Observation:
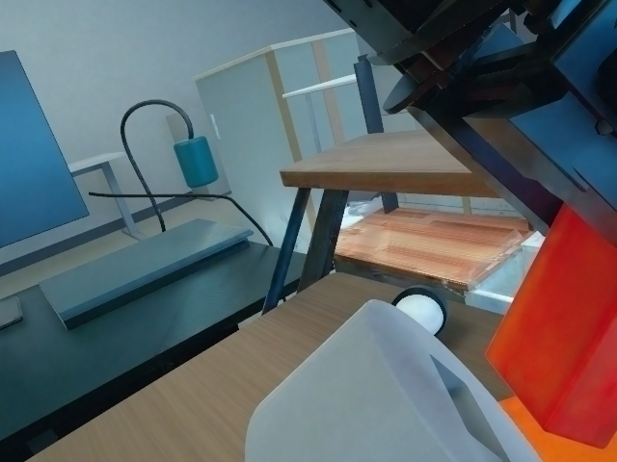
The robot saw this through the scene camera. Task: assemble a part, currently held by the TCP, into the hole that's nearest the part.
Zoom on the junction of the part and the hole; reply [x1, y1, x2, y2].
[287, 132, 617, 462]
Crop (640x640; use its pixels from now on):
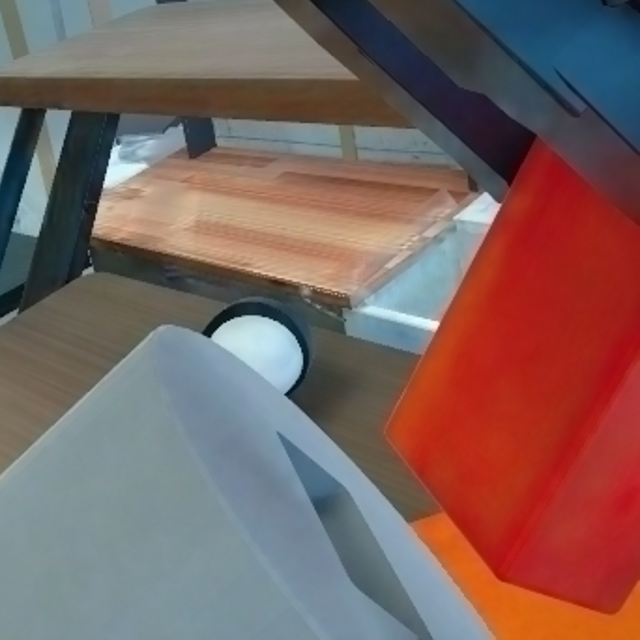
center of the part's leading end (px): [482, 516]
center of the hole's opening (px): [349, 529]
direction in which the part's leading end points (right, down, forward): [-0.34, 0.91, 0.23]
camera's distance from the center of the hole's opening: 14.3 cm
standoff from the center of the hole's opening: 18.4 mm
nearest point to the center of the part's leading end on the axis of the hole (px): [445, 452]
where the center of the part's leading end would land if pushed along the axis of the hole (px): [365, 607]
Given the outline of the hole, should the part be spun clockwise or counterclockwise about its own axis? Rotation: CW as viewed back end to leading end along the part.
counterclockwise
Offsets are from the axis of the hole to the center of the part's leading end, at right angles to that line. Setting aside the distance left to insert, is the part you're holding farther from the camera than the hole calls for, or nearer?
Nearer
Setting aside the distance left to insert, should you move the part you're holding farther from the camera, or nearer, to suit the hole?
Farther
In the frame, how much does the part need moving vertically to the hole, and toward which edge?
8.3 mm, toward the top edge
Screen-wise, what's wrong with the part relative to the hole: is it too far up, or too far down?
It's too far down on the screen.
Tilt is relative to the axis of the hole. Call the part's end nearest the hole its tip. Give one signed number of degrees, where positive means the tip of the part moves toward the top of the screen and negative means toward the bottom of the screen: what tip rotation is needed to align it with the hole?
18
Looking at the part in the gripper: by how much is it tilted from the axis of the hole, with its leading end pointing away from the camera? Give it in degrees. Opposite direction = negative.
13
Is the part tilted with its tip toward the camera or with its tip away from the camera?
It's tilted 13° with its tip away from the camera.
